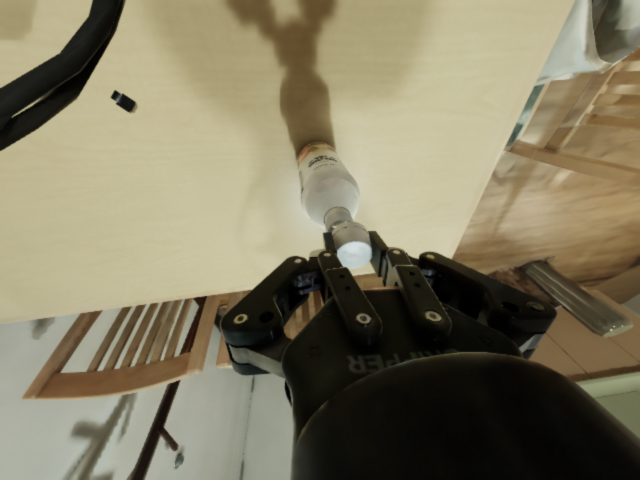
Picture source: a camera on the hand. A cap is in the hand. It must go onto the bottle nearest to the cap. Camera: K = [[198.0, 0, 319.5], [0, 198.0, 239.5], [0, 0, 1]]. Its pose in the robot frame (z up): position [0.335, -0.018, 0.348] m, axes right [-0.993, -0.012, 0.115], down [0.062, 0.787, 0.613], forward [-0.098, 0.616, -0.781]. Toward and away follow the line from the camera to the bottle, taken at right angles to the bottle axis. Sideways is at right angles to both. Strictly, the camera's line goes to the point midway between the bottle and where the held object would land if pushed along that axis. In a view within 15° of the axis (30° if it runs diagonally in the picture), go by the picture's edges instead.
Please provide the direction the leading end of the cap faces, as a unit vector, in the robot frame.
[-0.08, 0.00, -1.00]
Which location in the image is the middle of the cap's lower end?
(348, 237)
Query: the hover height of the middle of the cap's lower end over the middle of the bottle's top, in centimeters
1.18 cm
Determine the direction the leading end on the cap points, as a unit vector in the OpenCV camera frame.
[-0.04, -0.62, 0.78]
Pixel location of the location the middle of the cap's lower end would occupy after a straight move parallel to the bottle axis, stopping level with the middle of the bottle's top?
(345, 229)
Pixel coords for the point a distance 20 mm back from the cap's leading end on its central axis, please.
(353, 253)
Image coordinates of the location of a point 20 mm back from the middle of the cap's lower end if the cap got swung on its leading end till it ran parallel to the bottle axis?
(354, 253)
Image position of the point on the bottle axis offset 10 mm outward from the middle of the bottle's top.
(343, 237)
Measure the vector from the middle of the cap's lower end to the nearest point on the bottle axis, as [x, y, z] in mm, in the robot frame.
[3.9, 1.4, 0.0]
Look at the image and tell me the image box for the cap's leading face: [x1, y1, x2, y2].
[329, 221, 368, 252]
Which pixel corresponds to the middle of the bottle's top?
(341, 231)
